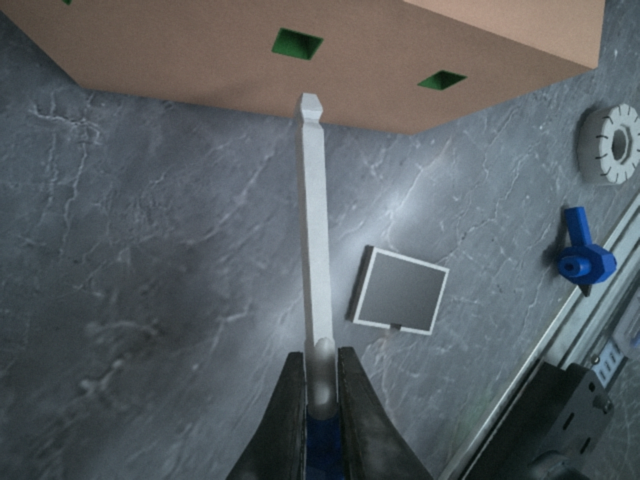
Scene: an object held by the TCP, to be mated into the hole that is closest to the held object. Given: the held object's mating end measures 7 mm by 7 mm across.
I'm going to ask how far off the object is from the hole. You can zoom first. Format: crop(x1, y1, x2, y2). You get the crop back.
crop(190, 10, 400, 220)
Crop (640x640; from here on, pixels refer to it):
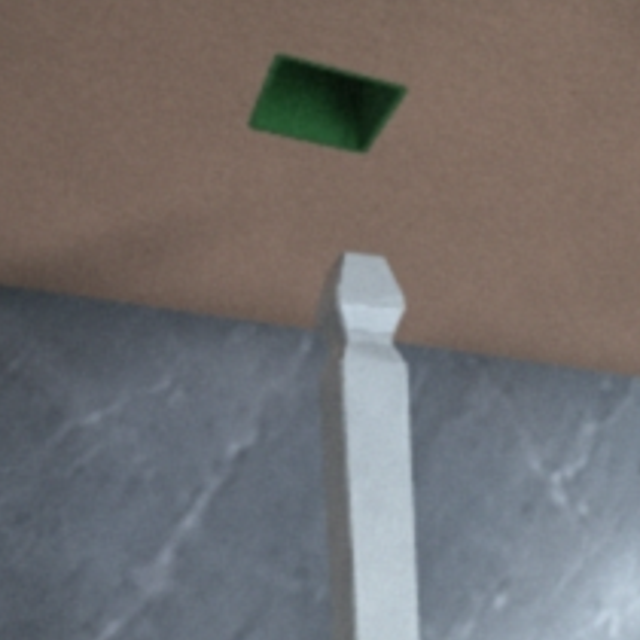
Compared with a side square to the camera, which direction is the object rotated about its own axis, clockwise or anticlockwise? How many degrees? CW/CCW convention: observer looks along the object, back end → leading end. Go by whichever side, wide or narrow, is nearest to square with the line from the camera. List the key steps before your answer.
Across its leading end, its midline runs from [330, 258] to [381, 264]
Square to the camera, that would run from [328, 262] to [383, 260]
So it's rolled about 21° clockwise
Answer: Clockwise, 21°
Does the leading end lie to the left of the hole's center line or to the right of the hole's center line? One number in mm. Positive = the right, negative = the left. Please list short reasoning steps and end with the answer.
Leading end at [356, 261], hole at [324, 108]
Gap along the axis ≈ 11.5 mm
Pushed straight in, it lands at [357, 137]
Its miss has a component of 33.3 px to the right
Scale that way ≈ 10.6 px/mm
Offset = 33.3 / 10.6 = 3.1 mm
Answer: +3.1
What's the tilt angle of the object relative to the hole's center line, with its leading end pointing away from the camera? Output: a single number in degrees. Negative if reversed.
+1
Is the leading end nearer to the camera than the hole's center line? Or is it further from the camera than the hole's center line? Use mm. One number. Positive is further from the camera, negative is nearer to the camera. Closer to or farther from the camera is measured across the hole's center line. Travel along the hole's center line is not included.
+4.5
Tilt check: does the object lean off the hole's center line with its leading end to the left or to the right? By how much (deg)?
Left, 4°
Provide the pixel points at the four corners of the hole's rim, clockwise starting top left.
[281, 58], [401, 89], [361, 150], [253, 125]
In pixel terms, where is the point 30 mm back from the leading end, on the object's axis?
[371, 567]
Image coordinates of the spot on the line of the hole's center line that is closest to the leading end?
[323, 240]
